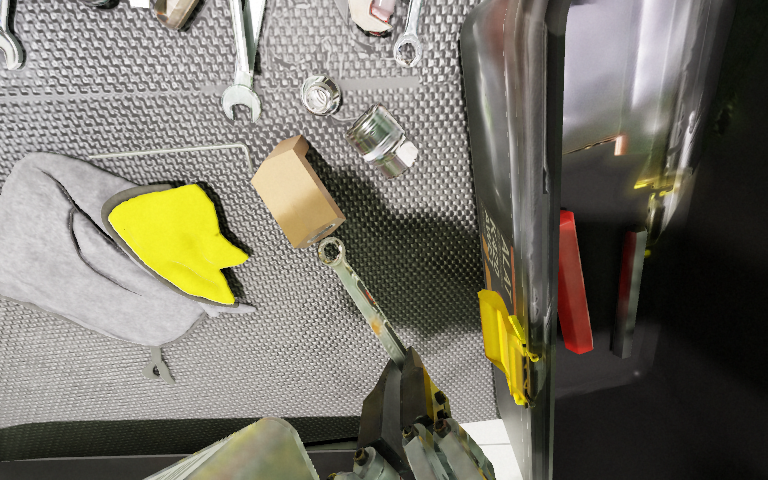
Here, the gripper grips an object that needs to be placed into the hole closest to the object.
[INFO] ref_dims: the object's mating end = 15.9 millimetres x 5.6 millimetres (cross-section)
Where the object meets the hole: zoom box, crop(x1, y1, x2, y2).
crop(250, 210, 390, 350)
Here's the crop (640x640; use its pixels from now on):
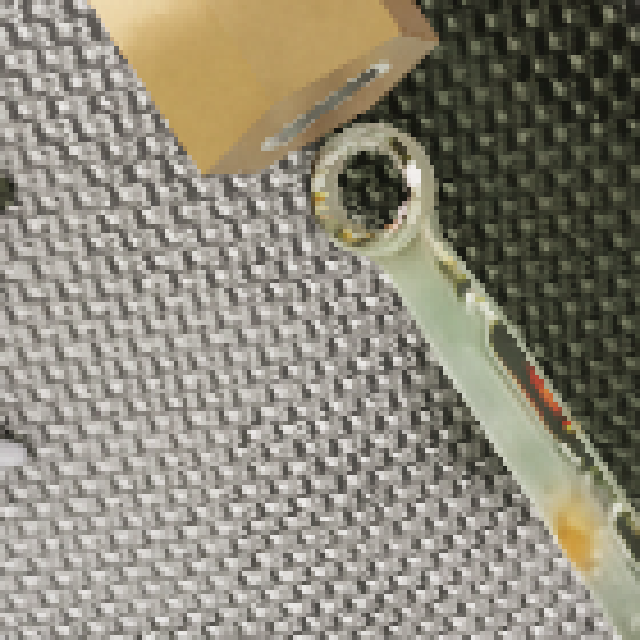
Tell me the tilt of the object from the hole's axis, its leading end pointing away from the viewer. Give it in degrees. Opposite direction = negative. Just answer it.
2
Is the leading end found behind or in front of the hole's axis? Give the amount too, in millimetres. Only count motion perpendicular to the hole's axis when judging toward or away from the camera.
Can't tell exactly from this view: probably between 6.0 mm in front and 6.0 mm behind. A closer look or another angle would help.
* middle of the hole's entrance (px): (325, 106)
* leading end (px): (337, 135)
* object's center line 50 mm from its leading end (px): (556, 485)
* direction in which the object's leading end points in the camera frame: [-0.54, -0.83, 0.12]
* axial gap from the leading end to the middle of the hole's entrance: 3.4 mm
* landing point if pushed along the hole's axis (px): (322, 113)
